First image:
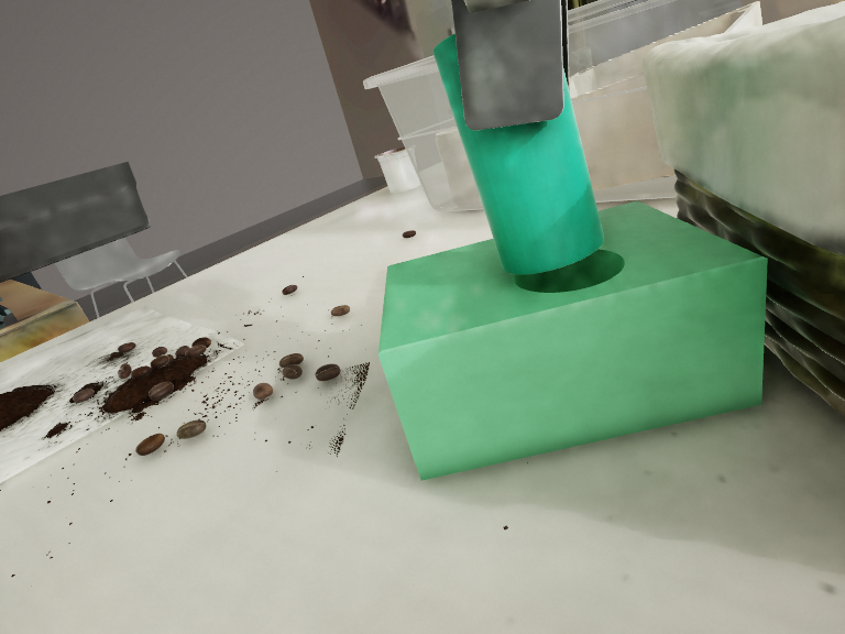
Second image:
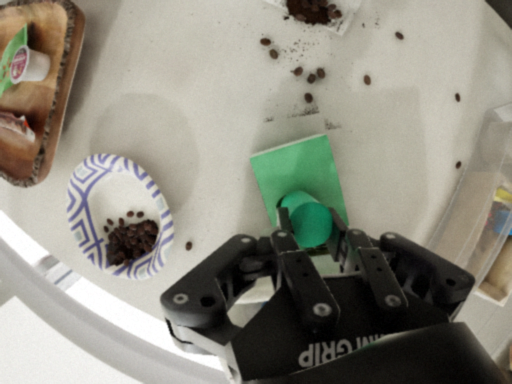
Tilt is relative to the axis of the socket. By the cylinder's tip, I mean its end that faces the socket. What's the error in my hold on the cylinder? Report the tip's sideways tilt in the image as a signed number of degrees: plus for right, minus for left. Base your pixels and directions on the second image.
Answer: -4°

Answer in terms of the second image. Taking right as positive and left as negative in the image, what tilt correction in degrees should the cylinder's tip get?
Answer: 4°

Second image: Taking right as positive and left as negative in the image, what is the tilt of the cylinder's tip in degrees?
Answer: -4°

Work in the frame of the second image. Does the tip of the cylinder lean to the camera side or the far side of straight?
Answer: It leans to the far side, by 6°.

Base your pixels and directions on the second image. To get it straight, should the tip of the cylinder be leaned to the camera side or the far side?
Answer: Lean it 6° to the camera side.

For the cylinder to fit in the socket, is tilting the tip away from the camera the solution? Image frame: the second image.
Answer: No

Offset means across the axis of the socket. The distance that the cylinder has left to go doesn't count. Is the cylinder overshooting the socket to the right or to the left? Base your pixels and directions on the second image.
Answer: right

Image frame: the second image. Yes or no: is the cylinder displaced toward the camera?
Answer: Yes
